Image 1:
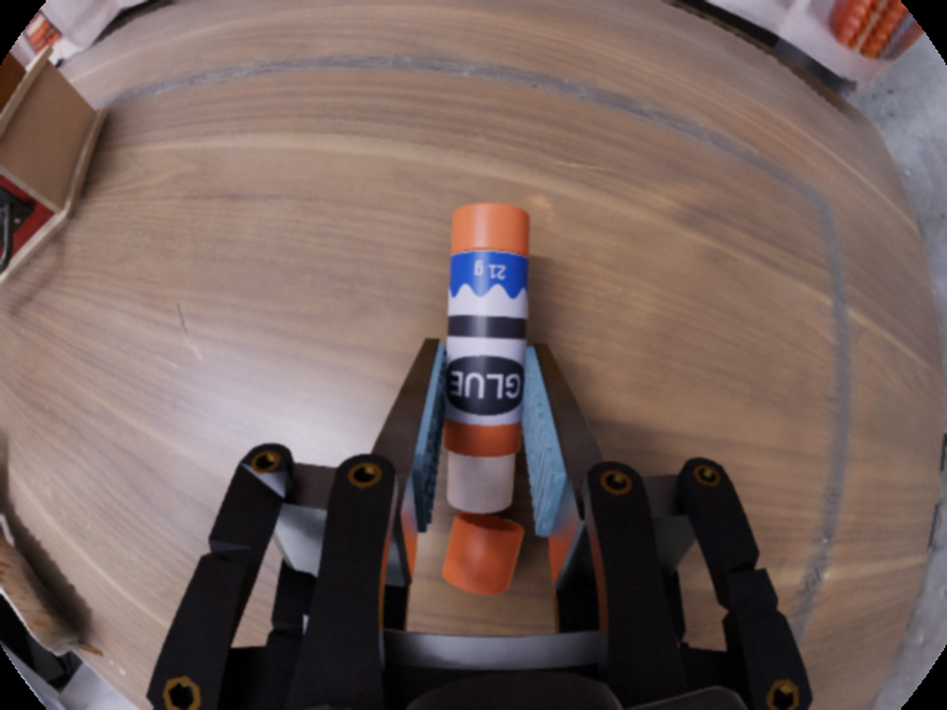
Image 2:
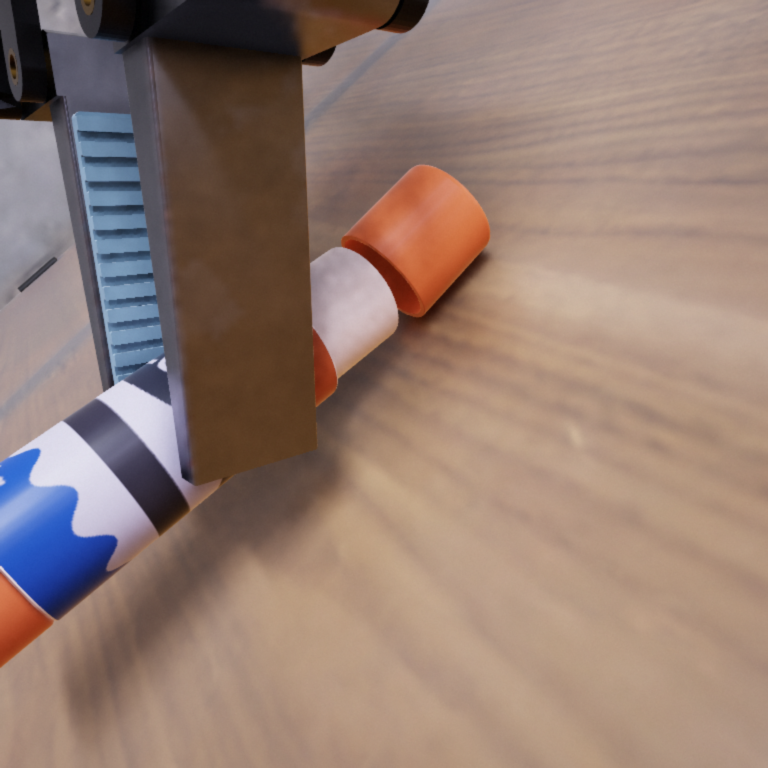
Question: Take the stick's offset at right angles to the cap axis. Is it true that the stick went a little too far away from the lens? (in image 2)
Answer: No

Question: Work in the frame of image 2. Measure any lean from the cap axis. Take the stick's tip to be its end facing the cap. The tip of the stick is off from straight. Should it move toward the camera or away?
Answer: toward

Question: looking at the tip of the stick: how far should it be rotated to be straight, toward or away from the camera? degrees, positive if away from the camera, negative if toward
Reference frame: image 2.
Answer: -16.2°

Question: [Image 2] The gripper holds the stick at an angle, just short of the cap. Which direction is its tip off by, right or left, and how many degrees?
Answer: Right, 8.1 degrees
